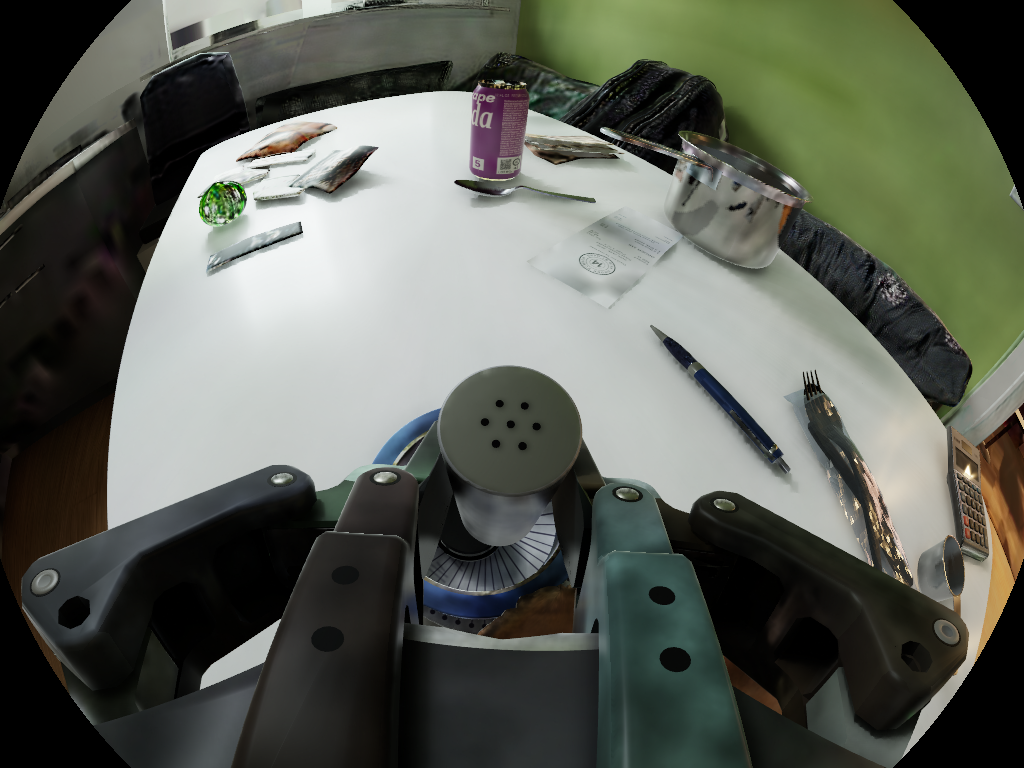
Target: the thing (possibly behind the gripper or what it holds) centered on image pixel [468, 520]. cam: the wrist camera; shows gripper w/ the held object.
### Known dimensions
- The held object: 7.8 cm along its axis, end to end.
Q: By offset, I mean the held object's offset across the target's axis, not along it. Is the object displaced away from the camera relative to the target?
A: Yes
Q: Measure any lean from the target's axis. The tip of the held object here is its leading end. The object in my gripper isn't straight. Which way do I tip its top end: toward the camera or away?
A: Away from the camera.
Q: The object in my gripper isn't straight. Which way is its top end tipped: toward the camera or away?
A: Toward the camera.
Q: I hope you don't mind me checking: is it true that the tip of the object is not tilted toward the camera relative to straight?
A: Yes
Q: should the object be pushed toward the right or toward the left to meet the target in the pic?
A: toward the left
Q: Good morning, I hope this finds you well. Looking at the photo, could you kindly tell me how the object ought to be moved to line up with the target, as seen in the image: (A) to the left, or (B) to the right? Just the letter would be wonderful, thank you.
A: A
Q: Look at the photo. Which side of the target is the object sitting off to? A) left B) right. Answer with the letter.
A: B
